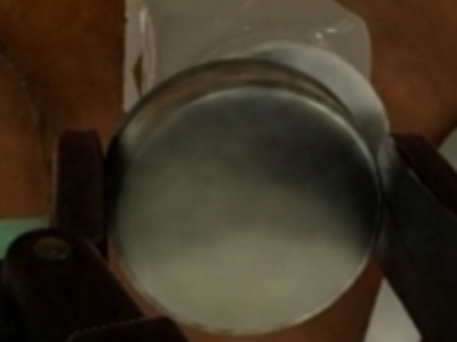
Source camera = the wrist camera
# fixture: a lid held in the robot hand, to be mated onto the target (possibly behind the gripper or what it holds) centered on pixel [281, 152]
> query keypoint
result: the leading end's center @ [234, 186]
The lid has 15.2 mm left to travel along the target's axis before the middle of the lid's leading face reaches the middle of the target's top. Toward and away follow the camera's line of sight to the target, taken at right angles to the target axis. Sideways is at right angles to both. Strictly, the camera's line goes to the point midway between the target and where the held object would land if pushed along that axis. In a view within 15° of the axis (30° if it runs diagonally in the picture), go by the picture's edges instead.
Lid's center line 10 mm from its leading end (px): [245, 211]
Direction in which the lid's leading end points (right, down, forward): [0.01, -0.27, 0.96]
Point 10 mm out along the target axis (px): [293, 171]
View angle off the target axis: 21°
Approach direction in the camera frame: [0.04, -0.23, 0.97]
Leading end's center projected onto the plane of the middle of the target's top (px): [221, 157]

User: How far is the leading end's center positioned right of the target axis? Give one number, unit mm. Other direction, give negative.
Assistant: -9.9

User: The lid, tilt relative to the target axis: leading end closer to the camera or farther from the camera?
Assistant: Closer
